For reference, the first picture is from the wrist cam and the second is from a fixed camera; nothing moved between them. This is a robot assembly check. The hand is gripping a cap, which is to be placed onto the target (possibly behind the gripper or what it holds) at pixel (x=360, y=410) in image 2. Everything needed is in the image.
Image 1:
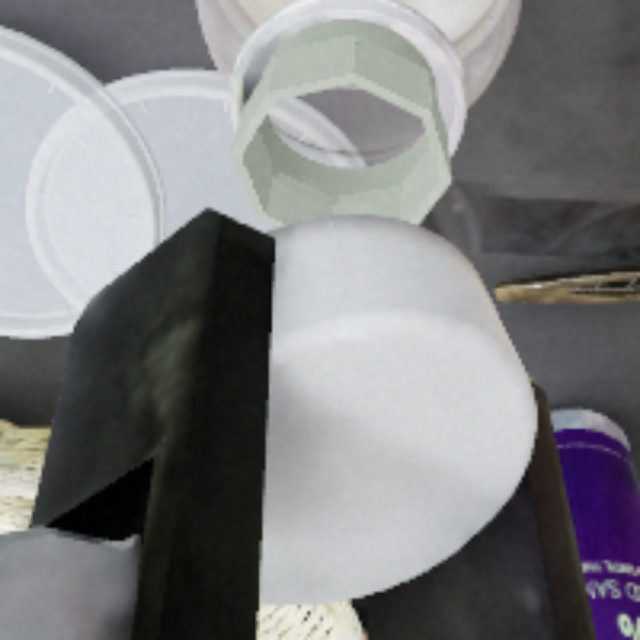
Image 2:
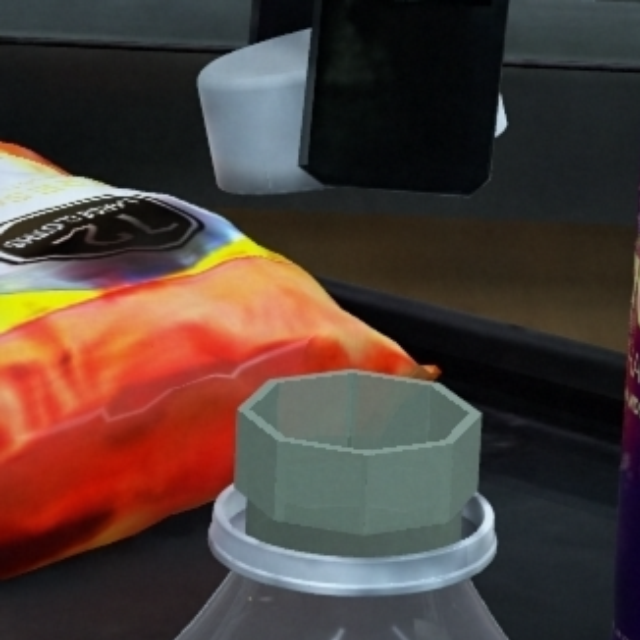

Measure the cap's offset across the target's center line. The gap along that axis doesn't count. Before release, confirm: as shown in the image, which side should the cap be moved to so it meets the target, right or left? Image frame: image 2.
Right
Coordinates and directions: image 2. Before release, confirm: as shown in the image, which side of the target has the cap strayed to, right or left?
Left
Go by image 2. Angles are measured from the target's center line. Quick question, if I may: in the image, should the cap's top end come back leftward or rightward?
It should come back 15.0° rightward.
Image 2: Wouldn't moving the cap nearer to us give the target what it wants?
No
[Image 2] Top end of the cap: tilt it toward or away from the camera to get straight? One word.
toward
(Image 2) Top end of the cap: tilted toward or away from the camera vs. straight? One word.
away
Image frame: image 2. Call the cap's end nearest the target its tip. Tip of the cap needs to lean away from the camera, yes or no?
Yes
